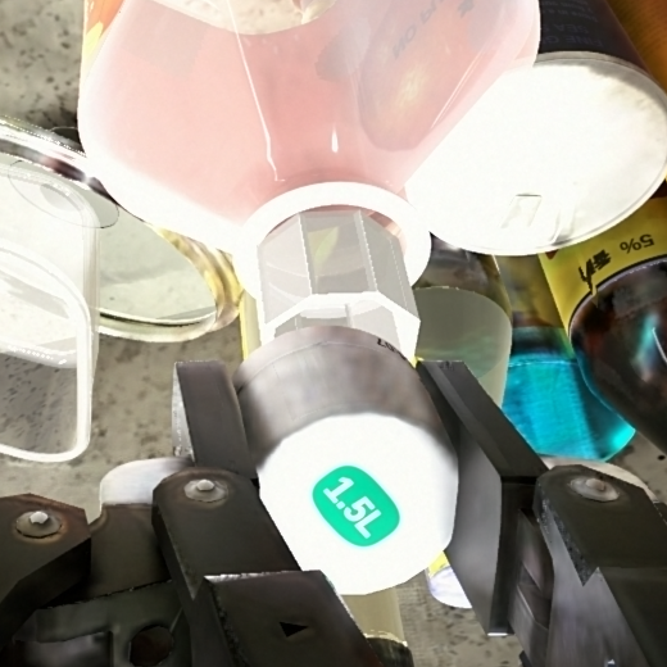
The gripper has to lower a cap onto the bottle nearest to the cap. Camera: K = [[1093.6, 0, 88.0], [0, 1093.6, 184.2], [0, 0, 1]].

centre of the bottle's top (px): (339, 343)
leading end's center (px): (322, 417)
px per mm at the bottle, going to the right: 6.4
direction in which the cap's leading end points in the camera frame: [0.00, -0.32, 0.95]
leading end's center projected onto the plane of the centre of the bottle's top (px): (311, 346)
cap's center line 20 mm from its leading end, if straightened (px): (341, 539)
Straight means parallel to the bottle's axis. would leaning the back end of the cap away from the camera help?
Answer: yes
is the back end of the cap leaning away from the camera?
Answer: no
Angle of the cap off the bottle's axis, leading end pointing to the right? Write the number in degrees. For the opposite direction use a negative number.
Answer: -7
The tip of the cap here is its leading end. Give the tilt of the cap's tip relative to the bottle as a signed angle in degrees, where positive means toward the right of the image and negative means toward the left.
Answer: -7°
